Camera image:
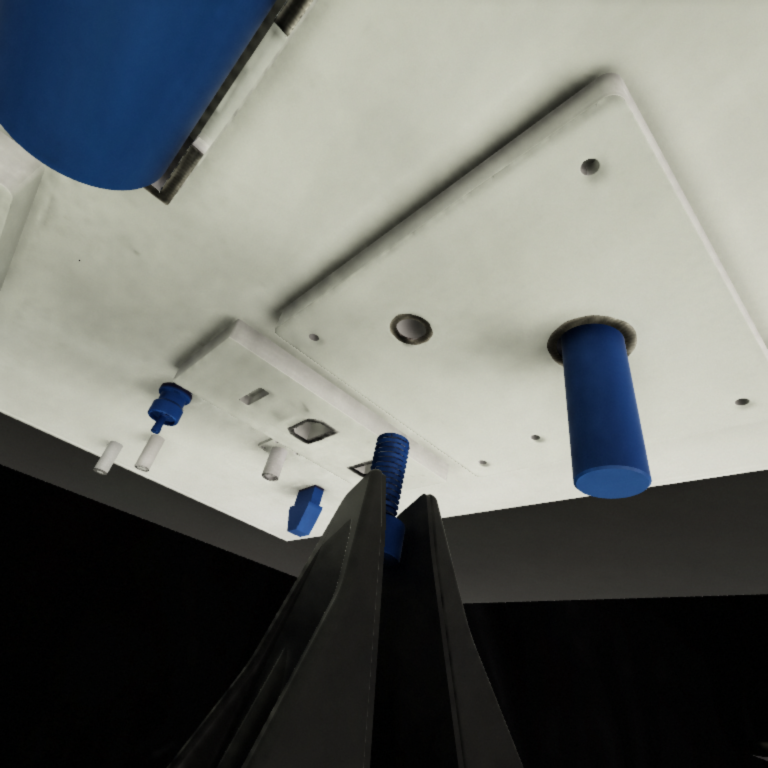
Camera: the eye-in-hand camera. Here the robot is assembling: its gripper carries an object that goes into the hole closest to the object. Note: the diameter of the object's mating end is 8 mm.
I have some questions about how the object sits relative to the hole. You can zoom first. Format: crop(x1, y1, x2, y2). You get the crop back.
crop(250, 270, 540, 560)
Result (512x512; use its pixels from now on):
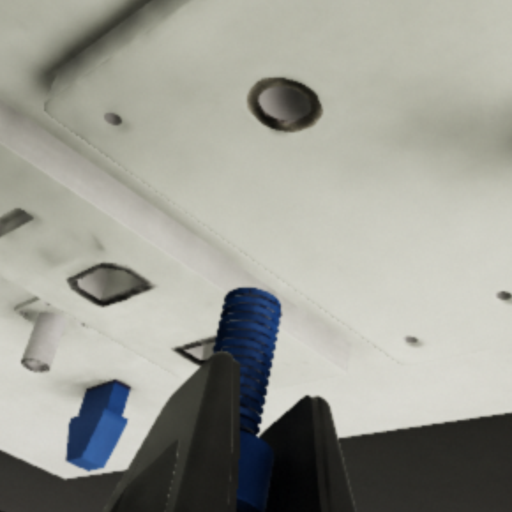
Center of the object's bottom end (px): (253, 302)
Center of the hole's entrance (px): (284, 105)
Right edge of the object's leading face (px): (282, 309)
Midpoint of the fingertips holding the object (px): (251, 401)
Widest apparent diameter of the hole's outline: 54 px
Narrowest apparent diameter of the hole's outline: 36 px
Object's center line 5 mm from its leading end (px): (247, 335)
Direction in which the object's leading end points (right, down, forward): [0.19, -0.79, 0.58]
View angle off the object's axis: 61 deg
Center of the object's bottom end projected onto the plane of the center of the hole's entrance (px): (297, 97)
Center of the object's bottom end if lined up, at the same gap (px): (238, 308)
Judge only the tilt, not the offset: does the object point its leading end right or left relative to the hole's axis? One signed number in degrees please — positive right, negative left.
0
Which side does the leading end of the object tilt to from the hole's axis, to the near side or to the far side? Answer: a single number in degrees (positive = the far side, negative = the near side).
+1
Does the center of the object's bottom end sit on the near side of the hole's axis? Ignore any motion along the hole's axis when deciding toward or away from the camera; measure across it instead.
Yes
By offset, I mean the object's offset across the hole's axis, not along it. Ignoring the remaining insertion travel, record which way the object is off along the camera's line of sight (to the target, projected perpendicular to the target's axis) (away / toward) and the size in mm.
Toward, 2.7 mm
